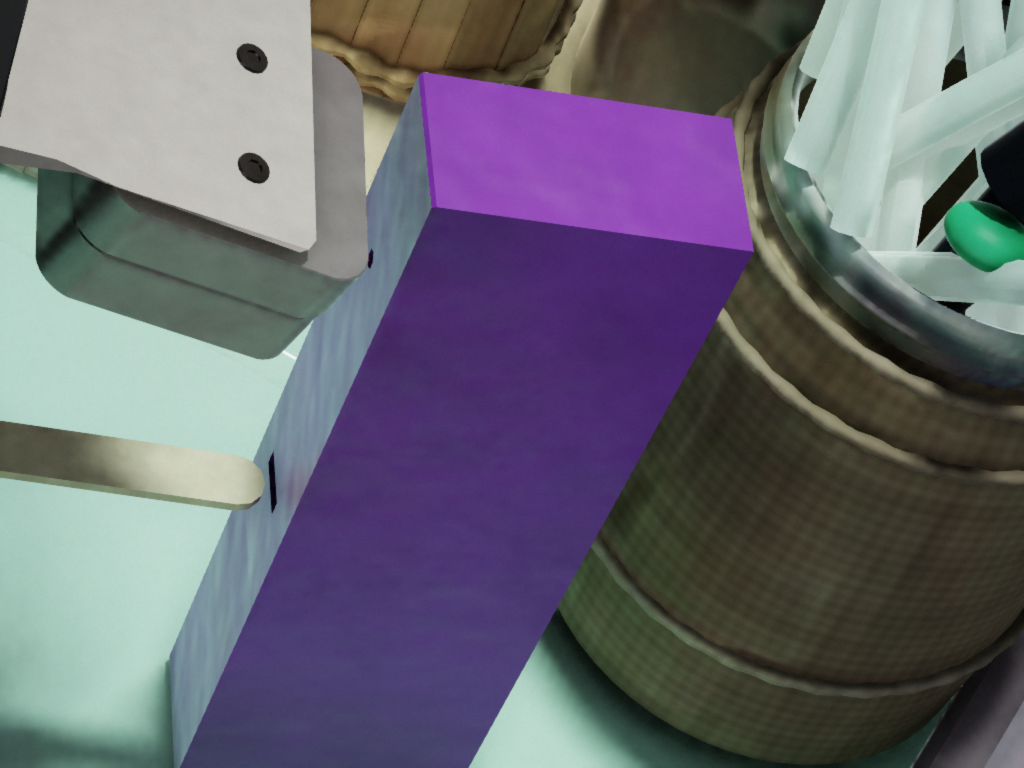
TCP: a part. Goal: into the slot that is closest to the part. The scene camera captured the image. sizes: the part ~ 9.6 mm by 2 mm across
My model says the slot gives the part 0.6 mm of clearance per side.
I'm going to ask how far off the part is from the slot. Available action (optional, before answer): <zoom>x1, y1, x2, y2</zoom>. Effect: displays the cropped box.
<zoom>80, 350, 390, 660</zoom>
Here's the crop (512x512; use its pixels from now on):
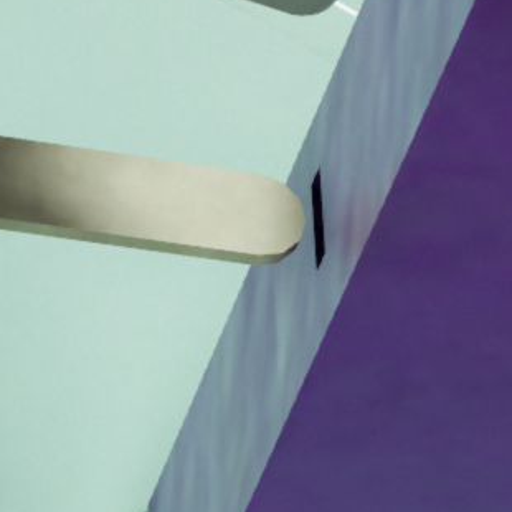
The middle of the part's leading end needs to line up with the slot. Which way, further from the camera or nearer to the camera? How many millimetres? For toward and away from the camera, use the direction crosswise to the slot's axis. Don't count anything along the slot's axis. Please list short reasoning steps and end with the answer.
Leading end at [303, 226], slot at [318, 218]
Gap along the axis ≈ 2.2 mm
Pushed straight in, it lands at [324, 228]
Its miss has a component of 7.5 px nearer to the camera
Scale that way ≈ 2.37 px/mm
Offset = 7.5 / 2.37 = 3.2 mm
Answer: 3.2 mm further
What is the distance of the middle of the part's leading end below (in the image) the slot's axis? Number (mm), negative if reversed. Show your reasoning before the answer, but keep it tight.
Leading end at [303, 226], slot at [318, 218]
Gap along the axis ≈ 2.2 mm
Pushed straight in, it lands at [324, 228]
Its miss has a component of 8.7 px toward the bottom of the picture
Scale that way ≈ 10.02 px/mm
Offset = 8.7 / 10.02 = 0.9 mm
Answer: 0.9
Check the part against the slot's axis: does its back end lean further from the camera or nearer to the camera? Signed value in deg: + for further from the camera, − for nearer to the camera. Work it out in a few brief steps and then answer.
If it were straight, the part would be seen about 76° from end-on
It's seen about 77° from end-on
Its back end leans 77 - 76 = 1° further from the camera, so its leading end points nearer to the camera
Answer: 1
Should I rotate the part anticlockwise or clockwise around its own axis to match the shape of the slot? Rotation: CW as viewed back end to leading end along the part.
Anticlockwise
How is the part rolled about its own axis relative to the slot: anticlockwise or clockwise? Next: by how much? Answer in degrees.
5° clockwise
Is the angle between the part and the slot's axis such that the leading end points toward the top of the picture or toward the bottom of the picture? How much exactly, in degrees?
1° down
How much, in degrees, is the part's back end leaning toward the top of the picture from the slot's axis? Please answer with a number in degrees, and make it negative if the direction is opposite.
1
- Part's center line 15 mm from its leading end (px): [156, 204]
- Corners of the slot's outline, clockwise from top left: [319, 165], [325, 253], [316, 272], [311, 185]
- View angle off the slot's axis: 76°
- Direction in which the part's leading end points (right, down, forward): [0.95, 0.15, 0.29]
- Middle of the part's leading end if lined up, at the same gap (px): [296, 216]
